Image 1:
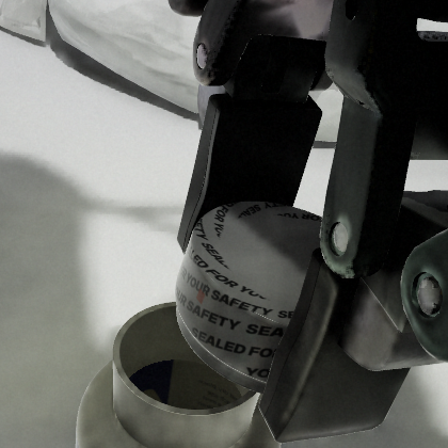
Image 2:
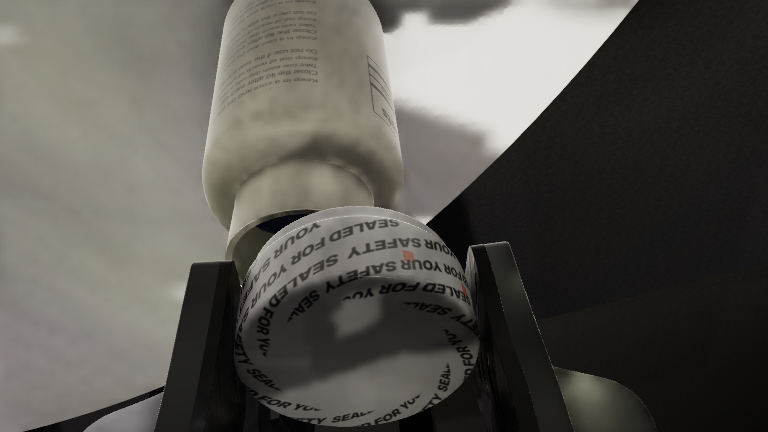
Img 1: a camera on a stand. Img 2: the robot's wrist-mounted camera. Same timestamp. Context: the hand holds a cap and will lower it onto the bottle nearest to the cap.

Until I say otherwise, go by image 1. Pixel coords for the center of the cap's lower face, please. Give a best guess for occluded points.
(267, 329)
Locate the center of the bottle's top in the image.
(190, 353)
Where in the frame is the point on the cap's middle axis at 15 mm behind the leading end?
(291, 270)
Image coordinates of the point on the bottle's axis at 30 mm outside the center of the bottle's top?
(208, 241)
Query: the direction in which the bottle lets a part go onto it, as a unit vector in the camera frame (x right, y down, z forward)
[-0.09, 0.80, 0.59]
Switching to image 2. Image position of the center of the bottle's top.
(305, 262)
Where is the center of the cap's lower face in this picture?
(353, 283)
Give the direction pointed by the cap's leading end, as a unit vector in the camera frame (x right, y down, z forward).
[-0.09, -0.64, 0.76]
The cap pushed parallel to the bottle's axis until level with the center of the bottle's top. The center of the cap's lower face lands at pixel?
(350, 225)
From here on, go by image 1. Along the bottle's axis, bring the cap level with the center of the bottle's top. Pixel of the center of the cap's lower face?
(255, 378)
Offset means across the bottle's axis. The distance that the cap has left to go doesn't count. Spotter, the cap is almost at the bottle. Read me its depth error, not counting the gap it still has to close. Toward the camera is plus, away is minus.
+3.3 mm
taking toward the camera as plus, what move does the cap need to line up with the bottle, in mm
-3.3 mm
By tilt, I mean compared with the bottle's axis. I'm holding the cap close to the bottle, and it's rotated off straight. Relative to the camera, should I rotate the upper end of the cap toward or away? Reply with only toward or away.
toward
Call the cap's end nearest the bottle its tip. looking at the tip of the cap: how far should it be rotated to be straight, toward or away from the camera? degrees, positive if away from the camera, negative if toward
+4°
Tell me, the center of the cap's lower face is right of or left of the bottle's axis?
Right
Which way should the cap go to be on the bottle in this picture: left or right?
left
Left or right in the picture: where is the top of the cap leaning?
Right
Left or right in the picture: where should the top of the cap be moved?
Left
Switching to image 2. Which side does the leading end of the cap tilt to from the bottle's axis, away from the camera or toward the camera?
Away
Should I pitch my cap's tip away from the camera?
No.
